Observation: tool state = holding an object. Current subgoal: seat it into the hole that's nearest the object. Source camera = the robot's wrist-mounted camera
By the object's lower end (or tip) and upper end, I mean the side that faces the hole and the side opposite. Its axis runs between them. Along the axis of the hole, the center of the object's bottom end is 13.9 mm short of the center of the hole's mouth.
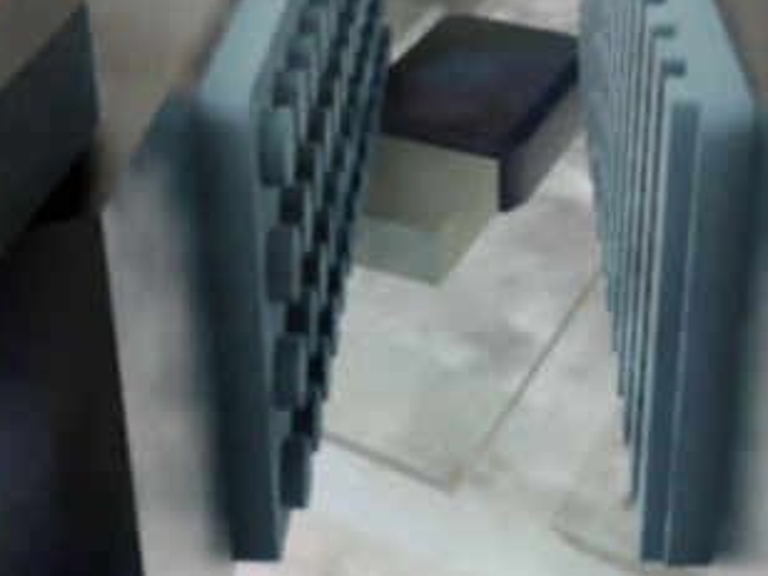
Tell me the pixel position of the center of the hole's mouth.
(453, 288)
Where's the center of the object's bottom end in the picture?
(449, 180)
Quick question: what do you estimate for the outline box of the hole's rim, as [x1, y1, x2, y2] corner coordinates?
[238, 134, 643, 483]
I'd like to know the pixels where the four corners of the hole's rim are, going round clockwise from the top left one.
(453, 134), (643, 199), (454, 483), (238, 390)
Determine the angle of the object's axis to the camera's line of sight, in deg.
57.6 degrees
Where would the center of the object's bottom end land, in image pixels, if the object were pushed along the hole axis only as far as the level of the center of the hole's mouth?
(456, 303)
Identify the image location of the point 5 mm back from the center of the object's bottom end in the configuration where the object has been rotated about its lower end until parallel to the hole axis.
(446, 130)
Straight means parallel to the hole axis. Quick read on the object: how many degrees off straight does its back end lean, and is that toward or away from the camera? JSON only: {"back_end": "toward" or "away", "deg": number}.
{"back_end": "away", "deg": 9.9}
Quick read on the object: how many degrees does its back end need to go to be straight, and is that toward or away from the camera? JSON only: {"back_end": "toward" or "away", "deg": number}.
{"back_end": "toward", "deg": 9.9}
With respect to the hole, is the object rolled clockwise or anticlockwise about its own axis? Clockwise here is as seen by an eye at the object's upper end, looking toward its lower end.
Anticlockwise
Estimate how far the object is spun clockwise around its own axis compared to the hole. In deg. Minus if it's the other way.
-4.9
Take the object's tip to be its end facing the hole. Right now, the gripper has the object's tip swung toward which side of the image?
Left
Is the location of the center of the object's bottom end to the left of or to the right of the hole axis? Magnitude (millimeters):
0 mm
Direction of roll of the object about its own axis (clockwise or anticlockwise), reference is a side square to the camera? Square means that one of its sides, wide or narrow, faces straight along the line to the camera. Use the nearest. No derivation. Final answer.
Clockwise
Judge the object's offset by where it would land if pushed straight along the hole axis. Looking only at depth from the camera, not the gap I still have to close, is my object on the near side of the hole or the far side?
It's on the near side.
